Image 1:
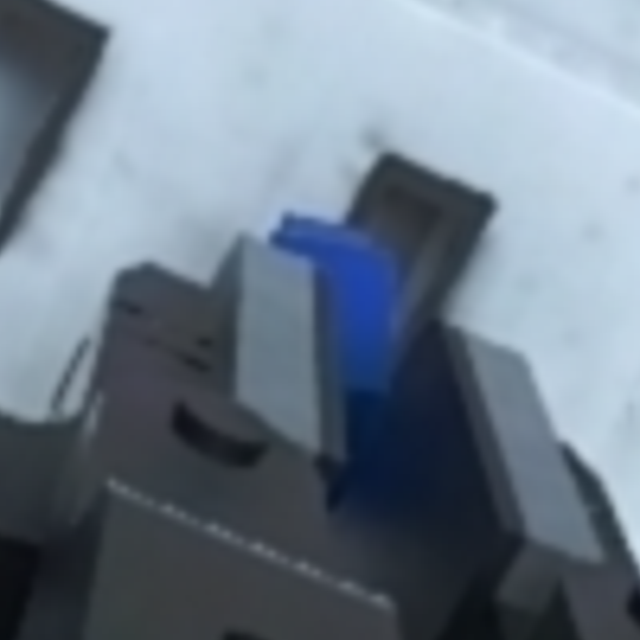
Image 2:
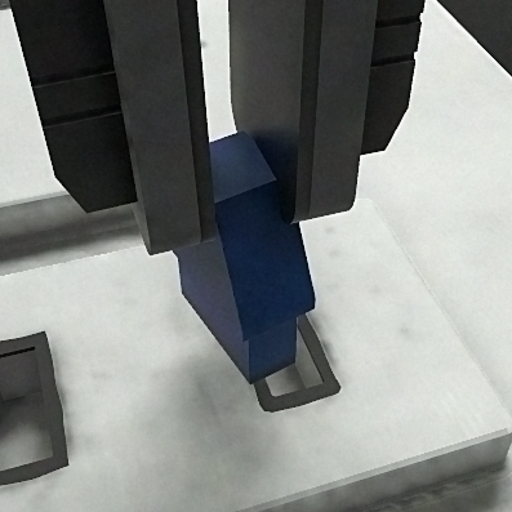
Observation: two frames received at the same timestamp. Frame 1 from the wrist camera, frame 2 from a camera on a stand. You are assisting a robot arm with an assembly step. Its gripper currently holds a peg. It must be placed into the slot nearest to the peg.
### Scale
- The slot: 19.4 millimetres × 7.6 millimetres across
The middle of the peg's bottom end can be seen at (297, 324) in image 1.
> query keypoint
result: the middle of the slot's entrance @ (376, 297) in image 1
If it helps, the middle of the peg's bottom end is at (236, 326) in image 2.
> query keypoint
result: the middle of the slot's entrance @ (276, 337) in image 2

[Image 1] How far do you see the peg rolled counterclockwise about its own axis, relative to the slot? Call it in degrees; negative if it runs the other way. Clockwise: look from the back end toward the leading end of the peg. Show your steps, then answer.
Across its leading end, its midline runs from (257, 315) to (337, 332)
Matched to the slot, that would run from (260, 307) to (333, 341)
So it's rolled about 13° counterclockwise
=> 13
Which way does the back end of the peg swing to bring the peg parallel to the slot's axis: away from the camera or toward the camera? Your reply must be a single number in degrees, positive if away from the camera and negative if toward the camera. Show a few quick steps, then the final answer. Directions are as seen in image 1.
If it were straight, the peg would be seen about 20° from end-on
It's seen about 19° from end-on
Its back end leans 20 - 19 = 1° toward the camera, so its leading end points away from the camera
=> 1
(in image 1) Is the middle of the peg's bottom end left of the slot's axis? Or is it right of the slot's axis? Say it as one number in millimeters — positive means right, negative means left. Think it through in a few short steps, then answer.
Leading end at (297, 324), slot at (376, 297)
Gap along the axis ≈ 7.7 mm
Pushed straight in, it lands at (295, 293)
Its miss has a component of 80.2 px left
Scale that way ≈ 11.76 px/mm
Offset = 80.2 / 11.76 = 6.8 mm
=> -6.8
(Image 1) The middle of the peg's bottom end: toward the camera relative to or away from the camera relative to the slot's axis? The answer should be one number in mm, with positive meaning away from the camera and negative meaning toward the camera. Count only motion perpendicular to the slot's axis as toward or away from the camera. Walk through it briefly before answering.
Image 1: leading end at (297, 324), slot at (376, 297)
Image 2: leading end at (236, 326), slot at (276, 337)
Let g be the gap along the axis, d the offset away from image 1's camera, and s the offset to the right in image 1
s ≈ -6.8 mm
In image 1 it looks 1.0 mm out along the axis: 0.34 g + 0.94 d + 0.05 s = 1.0
In image 2 it looks 1.3 mm out along the axis: 0.64 g - 0.45 d + 0.62 s = 1.3
Solving: g = 7.7 mm, d = -1.3 mm
=> -1.3
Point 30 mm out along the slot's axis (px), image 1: (402, 435)
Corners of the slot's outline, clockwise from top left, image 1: (389, 181), (468, 218), (363, 408), (285, 373)
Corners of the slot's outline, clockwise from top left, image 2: (230, 295), (279, 283), (326, 383), (272, 398)
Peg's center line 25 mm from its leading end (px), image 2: (229, 172)
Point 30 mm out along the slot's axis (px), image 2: (279, 168)
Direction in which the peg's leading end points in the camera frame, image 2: [-0.02, 0.72, 0.69]
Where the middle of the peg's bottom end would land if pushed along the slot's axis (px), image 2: (237, 363)
